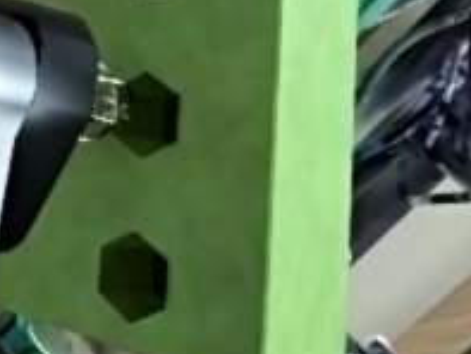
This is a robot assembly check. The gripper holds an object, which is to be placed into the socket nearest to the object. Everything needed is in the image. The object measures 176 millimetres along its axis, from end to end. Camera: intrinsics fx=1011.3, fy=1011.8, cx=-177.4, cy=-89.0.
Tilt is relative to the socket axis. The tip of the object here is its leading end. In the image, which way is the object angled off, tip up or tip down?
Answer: Tip down
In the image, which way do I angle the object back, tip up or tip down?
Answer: Tip up
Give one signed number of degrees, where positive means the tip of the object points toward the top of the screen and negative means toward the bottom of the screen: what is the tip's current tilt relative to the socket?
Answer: -4
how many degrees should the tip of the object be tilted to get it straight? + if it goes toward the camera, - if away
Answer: -10°
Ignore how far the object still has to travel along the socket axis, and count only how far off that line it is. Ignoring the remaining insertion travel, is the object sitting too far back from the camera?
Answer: Yes.
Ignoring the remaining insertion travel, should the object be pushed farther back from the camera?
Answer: No.
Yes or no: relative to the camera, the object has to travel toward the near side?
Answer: Yes
